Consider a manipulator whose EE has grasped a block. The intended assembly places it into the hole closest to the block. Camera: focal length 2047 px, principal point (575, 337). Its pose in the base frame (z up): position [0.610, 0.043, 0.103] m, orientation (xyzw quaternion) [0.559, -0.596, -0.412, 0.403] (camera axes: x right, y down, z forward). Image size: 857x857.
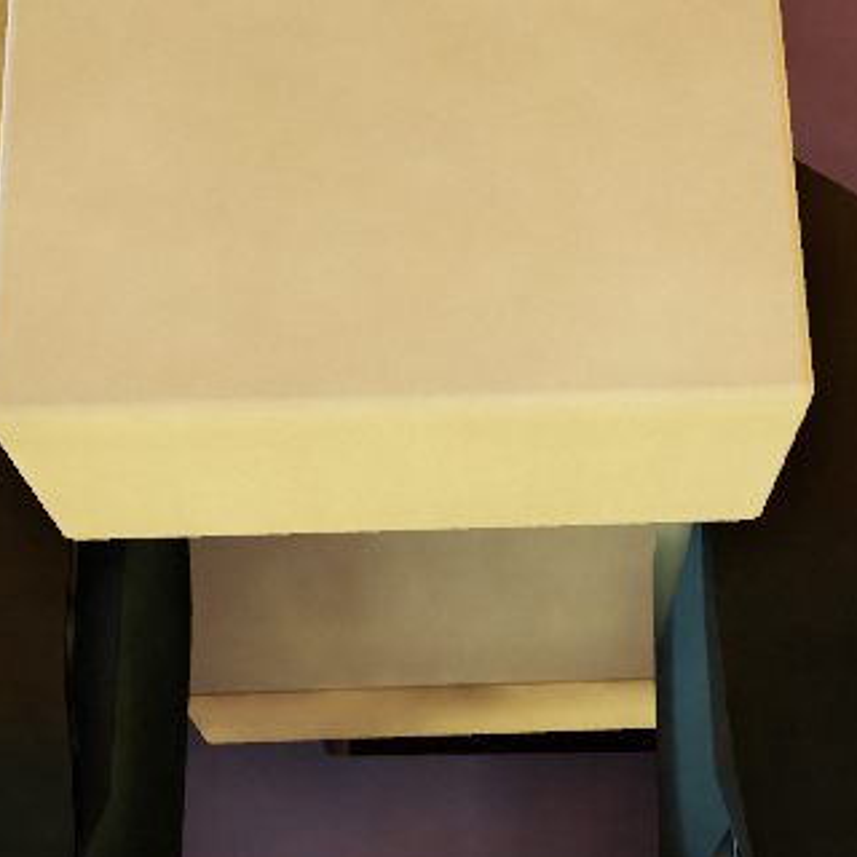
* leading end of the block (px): (434, 509)
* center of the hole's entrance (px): (550, 523)
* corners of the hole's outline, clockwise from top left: (334, 311), (758, 309), (781, 750), (324, 756)
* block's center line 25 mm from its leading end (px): (424, 375)
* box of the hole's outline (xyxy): [324, 309, 781, 756]
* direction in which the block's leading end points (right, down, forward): [-0.04, 0.36, 0.93]

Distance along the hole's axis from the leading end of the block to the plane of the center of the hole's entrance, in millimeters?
Hard to tell from nearly end-on: probably 0 to 14 mm. A side view would settle it.
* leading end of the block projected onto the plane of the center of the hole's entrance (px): (436, 526)

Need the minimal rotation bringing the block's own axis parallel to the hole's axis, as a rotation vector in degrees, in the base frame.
[0, -2, 0]

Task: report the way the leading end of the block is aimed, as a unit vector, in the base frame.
[-1.00, 0.09, 0.03]

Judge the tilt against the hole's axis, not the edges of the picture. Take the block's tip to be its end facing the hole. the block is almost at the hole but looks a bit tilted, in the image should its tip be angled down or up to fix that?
its tip should be angled up.

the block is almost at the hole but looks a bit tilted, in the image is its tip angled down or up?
its tip is angled down.

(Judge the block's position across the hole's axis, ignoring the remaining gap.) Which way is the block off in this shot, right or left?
It's off to the left.

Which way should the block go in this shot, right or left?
It should go right.

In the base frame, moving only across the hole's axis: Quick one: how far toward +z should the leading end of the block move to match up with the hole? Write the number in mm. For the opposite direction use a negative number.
0

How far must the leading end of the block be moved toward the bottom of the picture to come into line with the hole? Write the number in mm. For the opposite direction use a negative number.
0

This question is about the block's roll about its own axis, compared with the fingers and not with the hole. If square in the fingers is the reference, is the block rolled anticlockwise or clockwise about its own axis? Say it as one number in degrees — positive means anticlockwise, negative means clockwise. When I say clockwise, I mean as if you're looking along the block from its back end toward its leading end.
1

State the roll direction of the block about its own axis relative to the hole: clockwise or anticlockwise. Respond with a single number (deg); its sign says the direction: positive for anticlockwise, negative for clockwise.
1

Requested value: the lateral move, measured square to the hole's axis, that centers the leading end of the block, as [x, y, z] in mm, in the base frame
[-0.7, -7.5, -0.1]

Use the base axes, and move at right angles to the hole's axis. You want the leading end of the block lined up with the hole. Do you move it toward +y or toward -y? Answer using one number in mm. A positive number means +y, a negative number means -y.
-8
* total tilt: 2 deg
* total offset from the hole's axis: 8 mm
